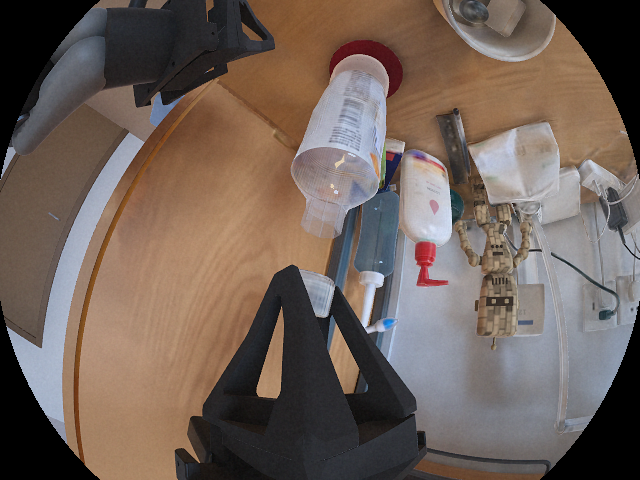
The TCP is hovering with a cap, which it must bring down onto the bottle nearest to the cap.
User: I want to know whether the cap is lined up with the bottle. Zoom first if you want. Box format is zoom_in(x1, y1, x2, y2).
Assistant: zoom_in(260, 180, 380, 300)
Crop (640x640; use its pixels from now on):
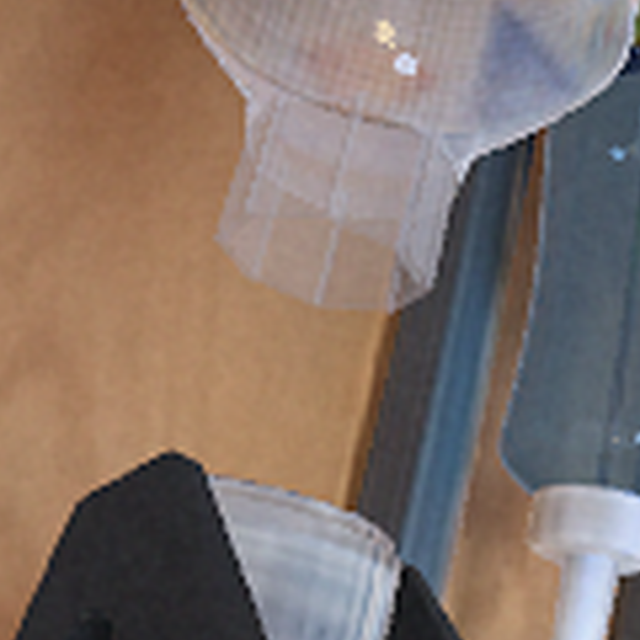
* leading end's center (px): (260, 514)
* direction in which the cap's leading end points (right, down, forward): [0.22, -0.90, 0.38]
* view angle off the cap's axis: 77 degrees
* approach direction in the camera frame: [0.23, -0.90, 0.37]
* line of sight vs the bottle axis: 66 degrees
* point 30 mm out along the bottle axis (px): (251, 530)
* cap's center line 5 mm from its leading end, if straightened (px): (247, 562)
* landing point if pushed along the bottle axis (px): (327, 259)

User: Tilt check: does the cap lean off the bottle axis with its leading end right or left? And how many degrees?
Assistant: 1 degree left

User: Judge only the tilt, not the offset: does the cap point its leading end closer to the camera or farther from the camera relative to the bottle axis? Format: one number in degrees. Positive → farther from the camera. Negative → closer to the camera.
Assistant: 0
